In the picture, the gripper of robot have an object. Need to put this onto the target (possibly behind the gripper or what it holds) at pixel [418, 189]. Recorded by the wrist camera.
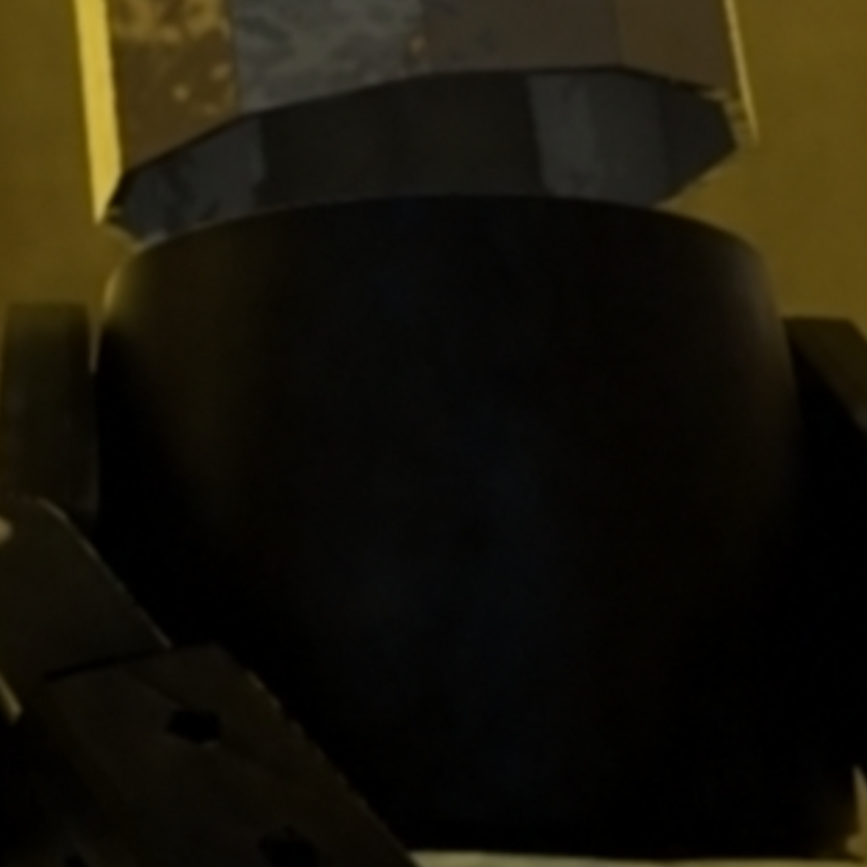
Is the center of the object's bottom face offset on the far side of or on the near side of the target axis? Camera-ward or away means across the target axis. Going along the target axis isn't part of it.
far side
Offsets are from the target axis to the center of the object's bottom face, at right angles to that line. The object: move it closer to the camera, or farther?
Closer
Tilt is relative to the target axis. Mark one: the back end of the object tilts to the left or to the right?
left
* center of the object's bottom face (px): (426, 282)
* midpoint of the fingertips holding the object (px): (398, 405)
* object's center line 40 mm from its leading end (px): (442, 797)
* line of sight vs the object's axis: 76 degrees
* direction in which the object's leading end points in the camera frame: [0.02, -0.97, 0.23]
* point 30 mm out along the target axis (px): (469, 574)
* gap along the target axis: 6 mm
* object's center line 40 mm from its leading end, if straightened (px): (495, 795)
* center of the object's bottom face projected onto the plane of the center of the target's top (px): (417, 212)
